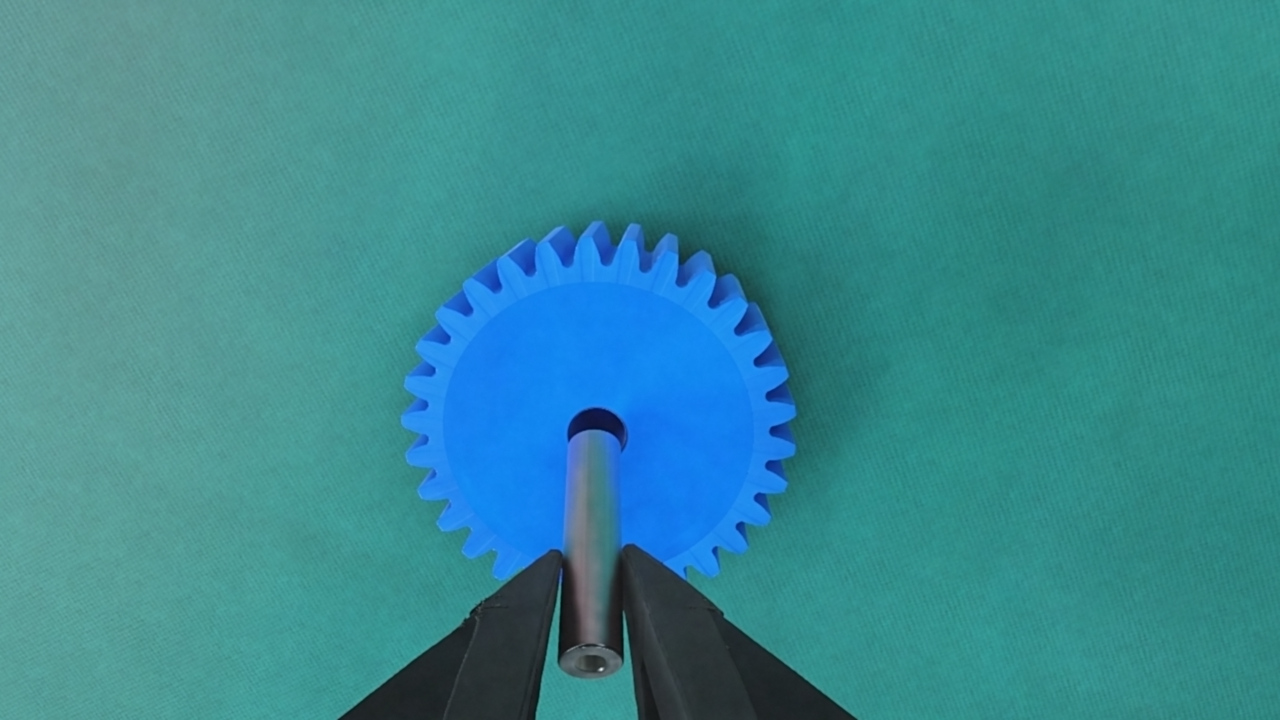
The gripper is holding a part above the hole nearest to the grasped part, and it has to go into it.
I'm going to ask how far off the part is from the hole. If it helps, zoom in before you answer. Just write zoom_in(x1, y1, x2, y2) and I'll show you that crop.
zoom_in(430, 310, 770, 650)
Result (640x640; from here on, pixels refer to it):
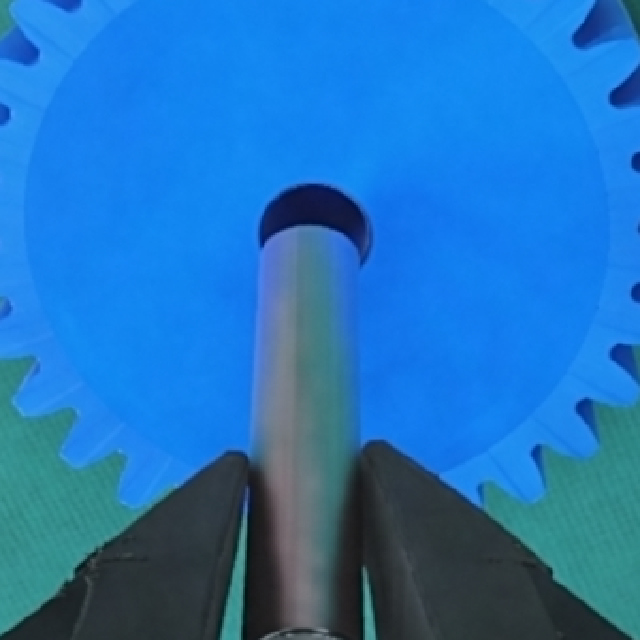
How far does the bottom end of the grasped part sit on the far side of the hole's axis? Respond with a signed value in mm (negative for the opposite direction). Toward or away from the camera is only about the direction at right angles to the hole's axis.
-2.3
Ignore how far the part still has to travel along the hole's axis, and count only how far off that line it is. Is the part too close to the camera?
Yes.
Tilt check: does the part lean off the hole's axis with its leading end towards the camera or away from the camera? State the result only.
towards
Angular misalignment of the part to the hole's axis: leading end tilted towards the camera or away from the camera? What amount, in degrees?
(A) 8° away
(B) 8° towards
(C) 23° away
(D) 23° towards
D
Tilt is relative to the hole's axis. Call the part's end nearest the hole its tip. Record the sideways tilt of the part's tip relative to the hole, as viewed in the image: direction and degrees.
Left, 9°
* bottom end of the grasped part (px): (309, 257)
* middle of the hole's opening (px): (315, 236)
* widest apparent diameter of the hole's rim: 106 px
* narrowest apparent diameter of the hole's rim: 99 px
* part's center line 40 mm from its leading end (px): (304, 544)
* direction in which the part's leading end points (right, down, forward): [-0.03, -0.65, 0.76]
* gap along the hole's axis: 12.9 mm
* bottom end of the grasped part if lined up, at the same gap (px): (305, 275)
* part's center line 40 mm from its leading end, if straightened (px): (270, 414)
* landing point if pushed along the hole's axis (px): (318, 220)
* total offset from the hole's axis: 2.3 mm
